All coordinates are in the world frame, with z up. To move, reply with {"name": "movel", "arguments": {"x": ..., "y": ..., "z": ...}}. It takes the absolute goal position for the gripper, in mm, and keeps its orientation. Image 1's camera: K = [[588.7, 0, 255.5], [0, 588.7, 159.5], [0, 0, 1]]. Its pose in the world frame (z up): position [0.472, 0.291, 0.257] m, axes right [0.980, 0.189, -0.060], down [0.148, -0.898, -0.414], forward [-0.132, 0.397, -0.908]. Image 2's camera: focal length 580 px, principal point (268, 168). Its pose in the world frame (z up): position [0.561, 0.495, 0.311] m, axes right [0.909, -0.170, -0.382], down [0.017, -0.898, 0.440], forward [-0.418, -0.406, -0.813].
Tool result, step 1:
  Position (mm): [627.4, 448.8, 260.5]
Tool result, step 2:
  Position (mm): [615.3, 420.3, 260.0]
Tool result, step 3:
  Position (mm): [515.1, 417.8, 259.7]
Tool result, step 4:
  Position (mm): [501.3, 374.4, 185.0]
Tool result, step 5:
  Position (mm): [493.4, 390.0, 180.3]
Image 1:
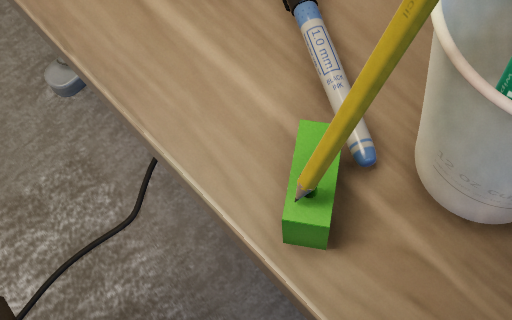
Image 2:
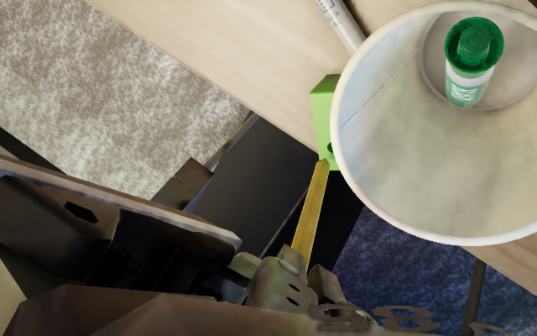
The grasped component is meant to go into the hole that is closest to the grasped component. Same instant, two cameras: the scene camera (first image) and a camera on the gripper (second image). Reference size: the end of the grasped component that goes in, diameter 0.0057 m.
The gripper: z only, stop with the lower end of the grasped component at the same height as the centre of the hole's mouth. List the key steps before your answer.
Now at [493.4, 390.0, 180.3]
Move by [0.0, 0.0, -0.9]
x: 493.4 + 0.0 = 493.4
y: 390.0 + 0.0 = 390.0
z: 180.3 - 0.9 = 179.4
So: {"name": "movel", "arguments": {"x": 493.4, "y": 390.0, "z": 179.4}}
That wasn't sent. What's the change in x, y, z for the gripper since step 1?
[-134.0, -58.8, -80.2]
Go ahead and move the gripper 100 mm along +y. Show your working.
Now at [493.4, 390.0, 180.3]
Move by [0.0, 100.0, 0.0]
x: 493.4 + 0.0 = 493.4
y: 390.0 + 100.0 = 490.0
z: 180.3 + 0.0 = 180.3
So: {"name": "movel", "arguments": {"x": 493.4, "y": 490.0, "z": 180.3}}
